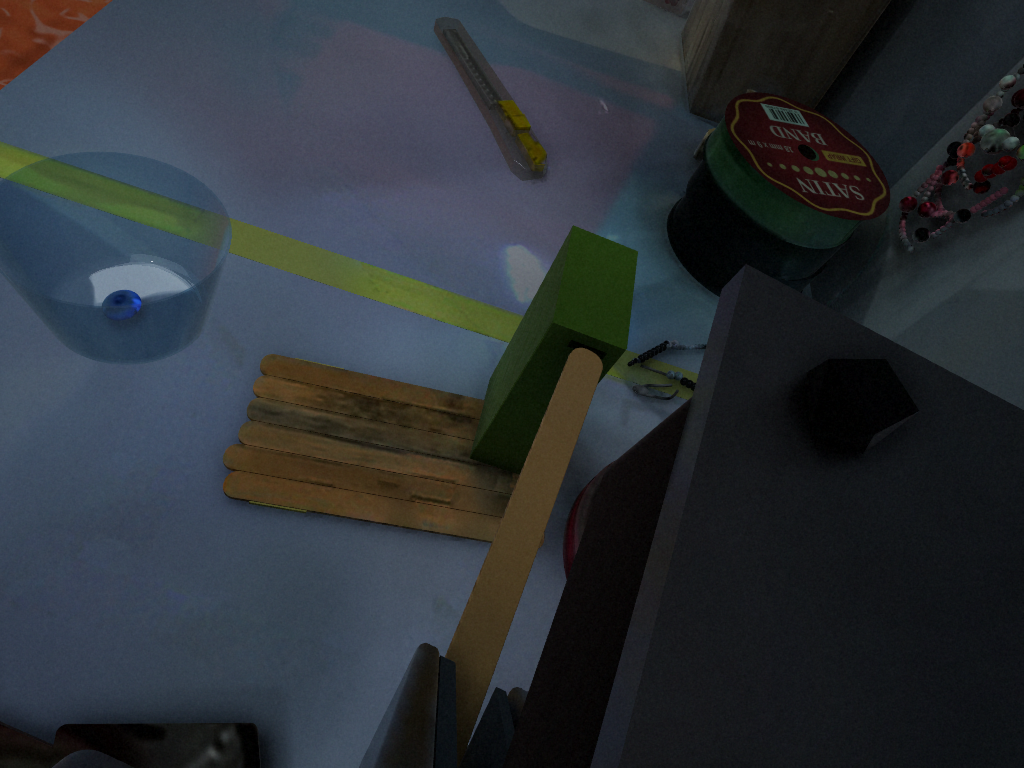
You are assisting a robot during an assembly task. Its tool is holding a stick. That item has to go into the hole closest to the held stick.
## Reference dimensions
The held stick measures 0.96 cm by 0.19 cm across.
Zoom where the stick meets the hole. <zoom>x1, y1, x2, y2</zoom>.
<zoom>460, 280, 640, 460</zoom>
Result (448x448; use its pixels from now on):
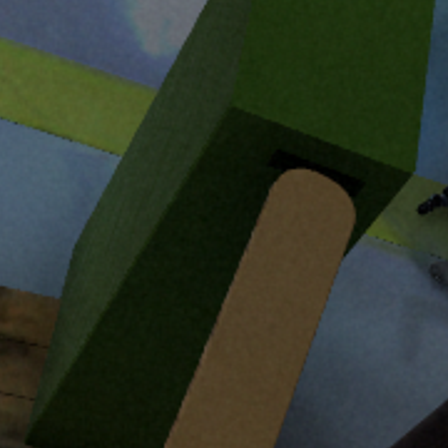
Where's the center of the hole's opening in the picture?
[316, 173]
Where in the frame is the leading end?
[322, 180]
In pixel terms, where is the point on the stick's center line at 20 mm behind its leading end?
[268, 320]
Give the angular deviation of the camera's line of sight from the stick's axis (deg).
48.6
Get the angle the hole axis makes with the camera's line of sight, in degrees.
50.5
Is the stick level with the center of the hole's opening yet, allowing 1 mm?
no
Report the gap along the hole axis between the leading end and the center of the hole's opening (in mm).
4
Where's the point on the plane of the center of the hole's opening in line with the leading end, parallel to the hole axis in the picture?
[327, 151]
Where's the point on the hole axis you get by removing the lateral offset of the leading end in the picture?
[311, 202]
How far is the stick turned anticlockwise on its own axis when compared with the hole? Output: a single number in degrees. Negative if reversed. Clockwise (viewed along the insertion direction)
-1.2
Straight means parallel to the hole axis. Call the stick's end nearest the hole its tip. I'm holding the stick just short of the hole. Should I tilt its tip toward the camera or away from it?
Toward the camera.
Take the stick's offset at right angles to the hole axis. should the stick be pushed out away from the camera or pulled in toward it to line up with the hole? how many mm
pushed out away from the camera, 4 mm
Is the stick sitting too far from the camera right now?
No
